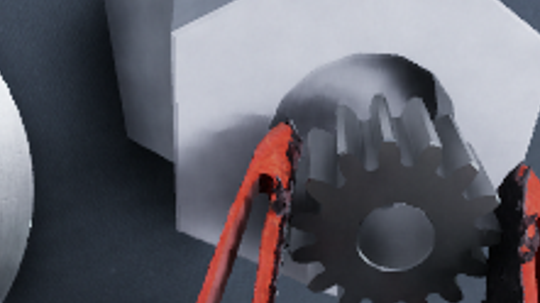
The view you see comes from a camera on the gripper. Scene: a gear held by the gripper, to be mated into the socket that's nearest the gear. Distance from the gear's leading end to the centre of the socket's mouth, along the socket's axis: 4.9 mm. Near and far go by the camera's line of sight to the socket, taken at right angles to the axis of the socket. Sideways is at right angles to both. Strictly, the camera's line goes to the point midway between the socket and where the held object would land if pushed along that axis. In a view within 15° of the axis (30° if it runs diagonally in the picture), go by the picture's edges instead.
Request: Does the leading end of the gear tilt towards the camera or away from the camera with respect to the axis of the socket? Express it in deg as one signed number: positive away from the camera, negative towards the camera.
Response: 10
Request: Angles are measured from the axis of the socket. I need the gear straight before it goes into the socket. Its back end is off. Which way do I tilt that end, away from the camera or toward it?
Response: Away from the camera.
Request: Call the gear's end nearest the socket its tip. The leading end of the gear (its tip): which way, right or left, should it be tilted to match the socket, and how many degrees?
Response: Left, 6°
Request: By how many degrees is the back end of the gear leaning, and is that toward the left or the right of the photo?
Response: 6°, toward the left.
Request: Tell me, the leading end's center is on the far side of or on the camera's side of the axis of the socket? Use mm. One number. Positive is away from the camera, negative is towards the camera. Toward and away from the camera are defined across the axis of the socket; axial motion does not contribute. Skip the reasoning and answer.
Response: 8.3
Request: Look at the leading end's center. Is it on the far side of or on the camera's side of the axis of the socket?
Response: Far side
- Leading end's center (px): (384, 179)
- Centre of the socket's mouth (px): (363, 144)
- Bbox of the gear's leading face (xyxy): [294, 93, 475, 256]
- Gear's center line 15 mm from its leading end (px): (390, 211)
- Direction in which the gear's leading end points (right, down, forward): [-0.01, -0.45, 0.89]
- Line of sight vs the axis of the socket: 33°
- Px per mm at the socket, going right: 4.3
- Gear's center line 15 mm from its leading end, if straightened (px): (402, 218)
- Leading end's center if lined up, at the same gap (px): (367, 155)
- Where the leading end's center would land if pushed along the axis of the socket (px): (379, 168)
